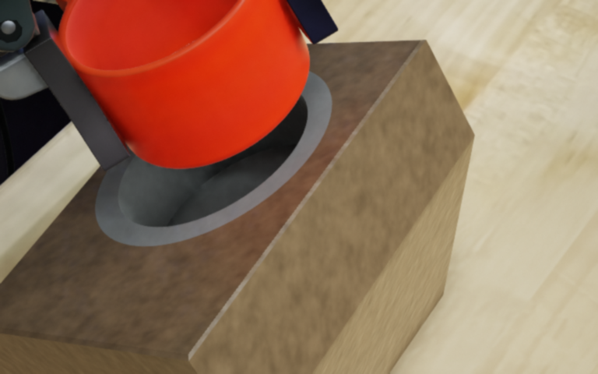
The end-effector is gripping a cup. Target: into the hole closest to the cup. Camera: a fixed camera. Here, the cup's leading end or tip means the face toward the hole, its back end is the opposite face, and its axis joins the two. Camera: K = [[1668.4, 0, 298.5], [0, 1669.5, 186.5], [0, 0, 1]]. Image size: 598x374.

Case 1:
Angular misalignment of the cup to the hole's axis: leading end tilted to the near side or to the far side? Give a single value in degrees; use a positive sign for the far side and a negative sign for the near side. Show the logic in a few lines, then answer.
If it were straight, the cup would be seen about 63° from end-on
It's seen about 54° from end-on
Its back end leans 63 - 54 = 9° to the near side, so its leading end points to the far side
Answer: 9
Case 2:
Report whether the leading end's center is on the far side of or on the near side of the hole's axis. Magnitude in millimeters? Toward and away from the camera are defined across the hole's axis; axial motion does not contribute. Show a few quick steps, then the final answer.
Leading end at (220, 98), hole at (211, 152)
Gap along the axis ≈ 11.8 mm
Pushed straight in, it lands at (241, 134)
Its miss has a component of 0.0 px to the far side
Scale that way ≈ 1.92 px/mm
Offset = 0.0 / 1.92 = 0.0 mm
Answer: 0.0 mm
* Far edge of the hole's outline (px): (186, 110)
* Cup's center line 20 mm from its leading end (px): (185, 40)
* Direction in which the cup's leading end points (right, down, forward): [0.39, 0.66, 0.64]
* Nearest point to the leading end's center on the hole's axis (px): (189, 117)
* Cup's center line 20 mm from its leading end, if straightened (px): (181, 35)
